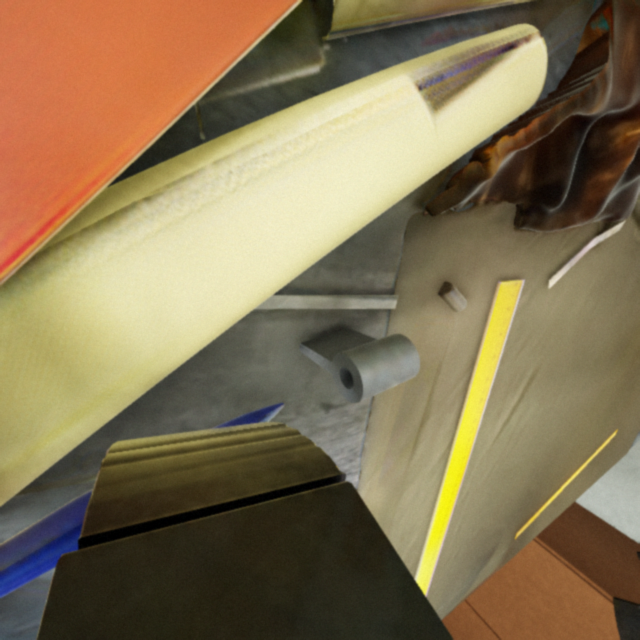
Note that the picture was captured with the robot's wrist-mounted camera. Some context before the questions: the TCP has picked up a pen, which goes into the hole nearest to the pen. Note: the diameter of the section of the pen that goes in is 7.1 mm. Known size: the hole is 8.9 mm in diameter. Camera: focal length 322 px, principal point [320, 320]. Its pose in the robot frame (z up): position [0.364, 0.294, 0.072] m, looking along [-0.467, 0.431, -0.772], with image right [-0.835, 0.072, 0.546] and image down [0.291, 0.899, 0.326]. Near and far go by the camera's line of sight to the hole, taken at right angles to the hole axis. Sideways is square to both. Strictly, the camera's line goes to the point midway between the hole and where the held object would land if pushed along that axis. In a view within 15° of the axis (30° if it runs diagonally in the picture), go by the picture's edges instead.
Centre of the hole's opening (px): [346, 378]
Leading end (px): [283, 404]
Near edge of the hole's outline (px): [352, 375]
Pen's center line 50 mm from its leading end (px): [138, 489]
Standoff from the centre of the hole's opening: 27 mm
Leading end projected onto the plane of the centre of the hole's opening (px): [346, 379]
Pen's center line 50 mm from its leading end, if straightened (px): [115, 471]
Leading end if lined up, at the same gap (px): [282, 403]
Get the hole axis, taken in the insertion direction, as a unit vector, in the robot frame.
[-1.00, 0.07, 0.00]
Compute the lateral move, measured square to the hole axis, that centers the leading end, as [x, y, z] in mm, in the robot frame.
[0.0, -0.4, 0.0]
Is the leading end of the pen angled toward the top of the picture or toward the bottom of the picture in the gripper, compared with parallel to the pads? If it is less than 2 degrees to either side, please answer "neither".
neither
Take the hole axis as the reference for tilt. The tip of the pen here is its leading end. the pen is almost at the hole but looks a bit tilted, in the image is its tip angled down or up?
its tip is angled up.
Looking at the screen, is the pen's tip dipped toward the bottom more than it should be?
No
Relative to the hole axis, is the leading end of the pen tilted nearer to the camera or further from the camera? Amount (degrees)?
Further, 27 degrees
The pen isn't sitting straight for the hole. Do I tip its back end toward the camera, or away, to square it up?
Away
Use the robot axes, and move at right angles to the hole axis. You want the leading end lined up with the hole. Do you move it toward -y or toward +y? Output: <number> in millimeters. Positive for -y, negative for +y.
0
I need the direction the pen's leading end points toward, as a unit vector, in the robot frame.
[-0.87, 0.27, -0.41]
